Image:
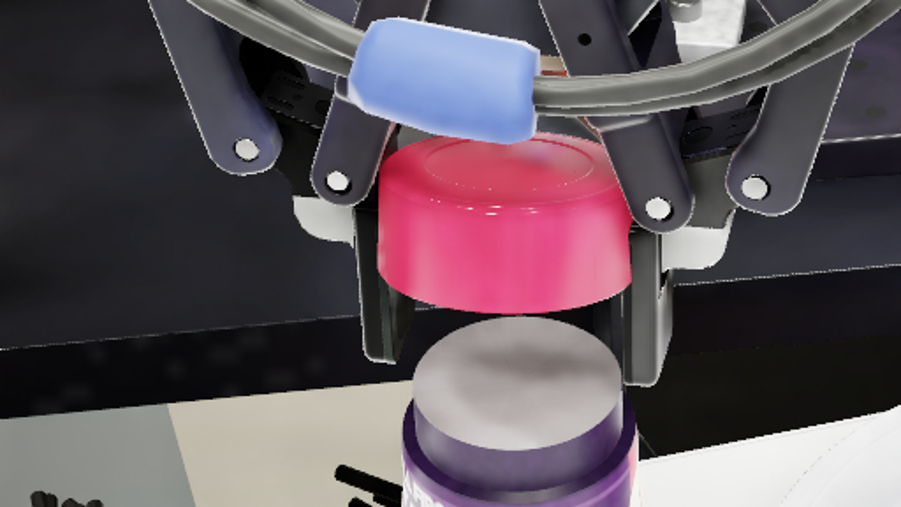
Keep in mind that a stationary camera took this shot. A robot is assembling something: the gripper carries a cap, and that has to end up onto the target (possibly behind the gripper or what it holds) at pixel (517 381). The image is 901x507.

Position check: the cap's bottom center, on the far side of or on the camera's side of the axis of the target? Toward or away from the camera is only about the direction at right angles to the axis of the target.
Far side
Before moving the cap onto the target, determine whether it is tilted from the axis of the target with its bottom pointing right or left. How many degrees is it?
Left, 3°
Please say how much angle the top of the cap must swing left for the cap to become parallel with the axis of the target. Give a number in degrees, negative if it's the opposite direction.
3
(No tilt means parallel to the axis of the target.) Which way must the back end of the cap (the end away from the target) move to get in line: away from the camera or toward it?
Toward it
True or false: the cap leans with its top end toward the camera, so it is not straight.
False
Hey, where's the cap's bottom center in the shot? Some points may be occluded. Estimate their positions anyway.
[507, 267]
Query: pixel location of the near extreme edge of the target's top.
[520, 450]
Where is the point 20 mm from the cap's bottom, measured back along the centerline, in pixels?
[508, 169]
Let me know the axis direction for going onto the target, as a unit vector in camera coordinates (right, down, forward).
[0.05, 0.80, 0.59]
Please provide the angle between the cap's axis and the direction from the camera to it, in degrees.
70°
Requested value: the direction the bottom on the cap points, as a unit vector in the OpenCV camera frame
[0.00, 0.94, 0.34]
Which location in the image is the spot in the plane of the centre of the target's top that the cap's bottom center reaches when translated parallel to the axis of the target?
[512, 374]
